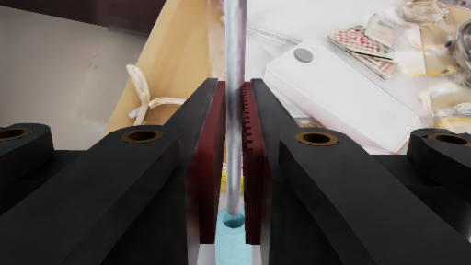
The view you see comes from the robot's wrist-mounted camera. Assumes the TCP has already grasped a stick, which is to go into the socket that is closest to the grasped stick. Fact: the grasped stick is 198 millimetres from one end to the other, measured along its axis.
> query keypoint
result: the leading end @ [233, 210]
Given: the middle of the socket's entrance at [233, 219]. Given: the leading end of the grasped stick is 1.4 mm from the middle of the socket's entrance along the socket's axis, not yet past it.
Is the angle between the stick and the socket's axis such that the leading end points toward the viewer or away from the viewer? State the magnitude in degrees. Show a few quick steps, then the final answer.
If it were straight, the stick would be seen about 45° from end-on
It's seen about 36° from end-on
Its rear end leans 45 - 36 = 9° toward the viewer, so its leading end points away from the viewer
=> 9° away
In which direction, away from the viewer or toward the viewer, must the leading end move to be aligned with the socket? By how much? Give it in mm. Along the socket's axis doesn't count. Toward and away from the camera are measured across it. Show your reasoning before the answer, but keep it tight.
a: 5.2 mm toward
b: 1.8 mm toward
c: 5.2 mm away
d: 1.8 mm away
Leading end at [233, 210], socket at [233, 219]
Gap along the axis ≈ 1.4 mm
Pushed straight in, it lands at [233, 212]
Its miss has a component of 7.5 px away from the viewer
Scale that way ≈ 1.43 px/mm
Offset = 7.5 / 1.43 = 5.2 mm
=> a
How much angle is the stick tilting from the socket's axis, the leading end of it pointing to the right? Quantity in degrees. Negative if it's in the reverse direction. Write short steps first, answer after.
Leading end at [233, 210]
50 mm back along its center line: [234, 139]
If it were straight, that would be at [233, 129]
The difference has a component of 0.9 px to the right
At about 2.3 px/mm, that's 0.9 / 2.3 = 0.4 mm
Its rear end leans asin(0.4 / 50) = 0° that way
=> 0
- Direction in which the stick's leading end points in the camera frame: [-0.01, 0.76, 0.64]
